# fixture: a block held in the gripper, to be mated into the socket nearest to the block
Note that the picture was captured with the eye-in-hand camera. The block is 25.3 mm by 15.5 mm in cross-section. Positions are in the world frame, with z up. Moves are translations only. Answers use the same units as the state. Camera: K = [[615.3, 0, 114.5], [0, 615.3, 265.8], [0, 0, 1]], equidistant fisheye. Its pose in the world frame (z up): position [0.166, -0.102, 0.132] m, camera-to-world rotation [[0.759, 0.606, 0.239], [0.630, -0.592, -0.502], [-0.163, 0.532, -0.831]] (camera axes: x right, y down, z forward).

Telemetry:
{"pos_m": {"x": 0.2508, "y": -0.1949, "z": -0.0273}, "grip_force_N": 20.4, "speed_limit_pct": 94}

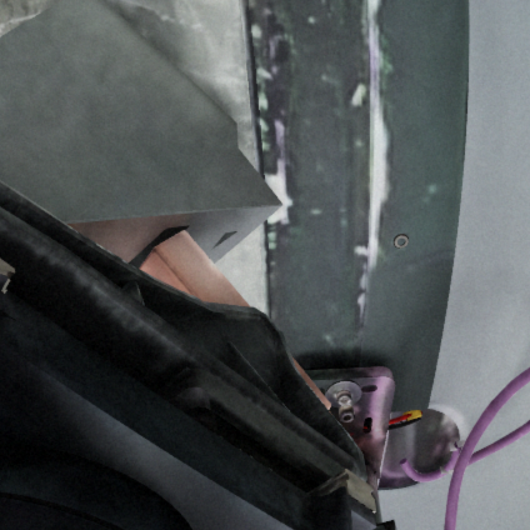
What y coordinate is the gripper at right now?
-0.1949 m
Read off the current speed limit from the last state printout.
94%
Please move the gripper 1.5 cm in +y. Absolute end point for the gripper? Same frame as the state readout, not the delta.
{"x": 0.2508, "y": -0.1799, "z": -0.0273}
